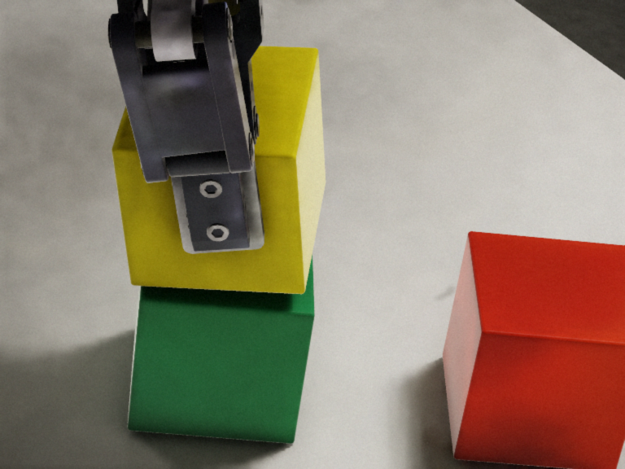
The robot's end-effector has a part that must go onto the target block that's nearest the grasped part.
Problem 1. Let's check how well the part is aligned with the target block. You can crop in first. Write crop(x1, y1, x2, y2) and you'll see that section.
crop(20, 100, 370, 450)
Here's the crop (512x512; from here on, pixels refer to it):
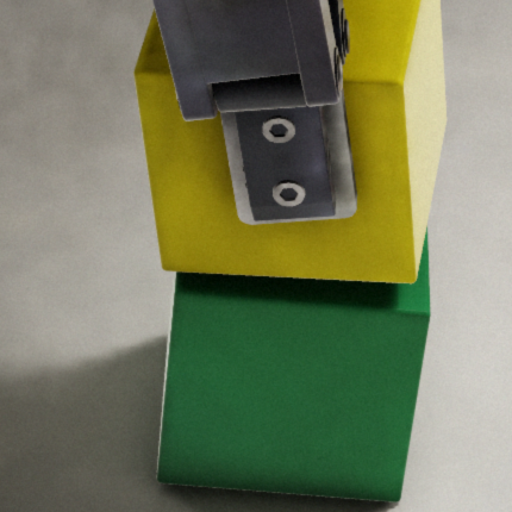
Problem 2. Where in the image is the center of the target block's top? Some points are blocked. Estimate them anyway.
(305, 226)
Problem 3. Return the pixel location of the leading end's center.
(308, 194)
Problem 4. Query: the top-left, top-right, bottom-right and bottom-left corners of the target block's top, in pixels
(185, 142), (427, 164), (432, 315), (173, 292)
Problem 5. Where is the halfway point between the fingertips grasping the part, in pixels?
(307, 131)
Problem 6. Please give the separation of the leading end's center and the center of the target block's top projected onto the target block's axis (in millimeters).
7.5 mm
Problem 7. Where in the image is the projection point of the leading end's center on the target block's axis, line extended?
(309, 195)
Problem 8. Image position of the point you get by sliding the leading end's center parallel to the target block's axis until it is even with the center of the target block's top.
(304, 225)
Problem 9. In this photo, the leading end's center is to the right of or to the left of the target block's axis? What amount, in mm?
left, 0.2 mm
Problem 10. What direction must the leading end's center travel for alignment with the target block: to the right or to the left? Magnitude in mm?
right, 0.2 mm
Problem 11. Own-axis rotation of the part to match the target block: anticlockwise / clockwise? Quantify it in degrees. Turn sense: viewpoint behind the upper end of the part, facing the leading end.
anticlockwise, 8.2°
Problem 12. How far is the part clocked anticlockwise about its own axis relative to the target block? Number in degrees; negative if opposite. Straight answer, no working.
-8.2
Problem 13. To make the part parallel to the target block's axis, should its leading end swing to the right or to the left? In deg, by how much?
left, 9.7°
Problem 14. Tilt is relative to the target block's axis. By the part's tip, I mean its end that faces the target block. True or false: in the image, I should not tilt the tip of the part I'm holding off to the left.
False
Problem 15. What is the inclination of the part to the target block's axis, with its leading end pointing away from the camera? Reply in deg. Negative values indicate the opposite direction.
5.4
